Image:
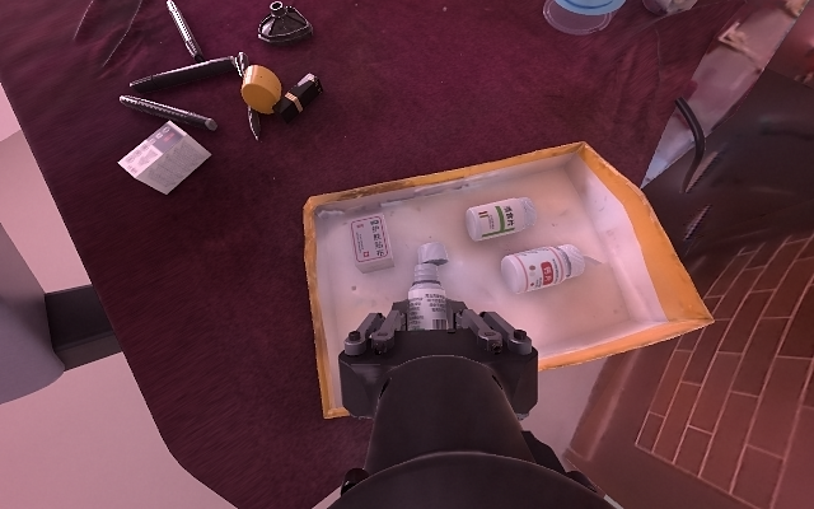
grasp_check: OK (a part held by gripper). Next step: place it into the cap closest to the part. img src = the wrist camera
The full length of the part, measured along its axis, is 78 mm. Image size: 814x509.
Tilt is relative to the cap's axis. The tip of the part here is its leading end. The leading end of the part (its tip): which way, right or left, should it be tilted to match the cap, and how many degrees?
Left, 7°
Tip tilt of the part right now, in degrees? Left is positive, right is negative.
-7°
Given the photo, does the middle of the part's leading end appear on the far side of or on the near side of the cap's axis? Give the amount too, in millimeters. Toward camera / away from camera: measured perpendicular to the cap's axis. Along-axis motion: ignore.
Hard to tell from this view: somewhere between 18.0 mm to the near side and 3.0 mm to the far side. I'd look again from closer, or from another side.
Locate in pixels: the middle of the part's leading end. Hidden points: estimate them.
(425,267)
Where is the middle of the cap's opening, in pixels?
(433,263)
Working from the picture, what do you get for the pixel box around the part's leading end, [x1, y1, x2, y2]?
[414, 263, 437, 270]
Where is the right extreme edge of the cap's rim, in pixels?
(447,261)
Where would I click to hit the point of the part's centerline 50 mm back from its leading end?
(427,321)
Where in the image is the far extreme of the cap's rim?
(434,266)
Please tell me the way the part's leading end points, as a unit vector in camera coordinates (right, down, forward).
[-0.01, -0.94, 0.35]
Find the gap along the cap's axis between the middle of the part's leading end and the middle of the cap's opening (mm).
3.1 mm
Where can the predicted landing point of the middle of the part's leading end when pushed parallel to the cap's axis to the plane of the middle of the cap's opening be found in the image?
(425,263)
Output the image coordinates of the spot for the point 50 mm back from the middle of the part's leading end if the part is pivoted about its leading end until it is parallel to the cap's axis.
(434,321)
